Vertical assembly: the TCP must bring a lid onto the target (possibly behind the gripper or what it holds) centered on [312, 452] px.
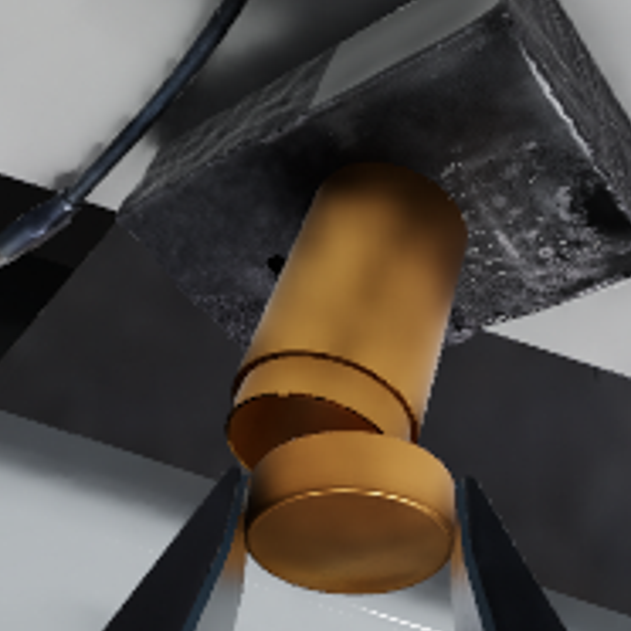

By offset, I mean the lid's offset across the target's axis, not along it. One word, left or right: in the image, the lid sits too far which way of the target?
right

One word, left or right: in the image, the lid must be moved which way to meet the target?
left

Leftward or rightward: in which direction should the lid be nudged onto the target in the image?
Leftward

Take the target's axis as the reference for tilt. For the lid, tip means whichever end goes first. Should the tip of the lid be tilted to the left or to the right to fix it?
The tip should be tilted to the right.

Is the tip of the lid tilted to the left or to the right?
The tip is tilted to the left.

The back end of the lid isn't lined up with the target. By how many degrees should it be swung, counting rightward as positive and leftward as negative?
-11°
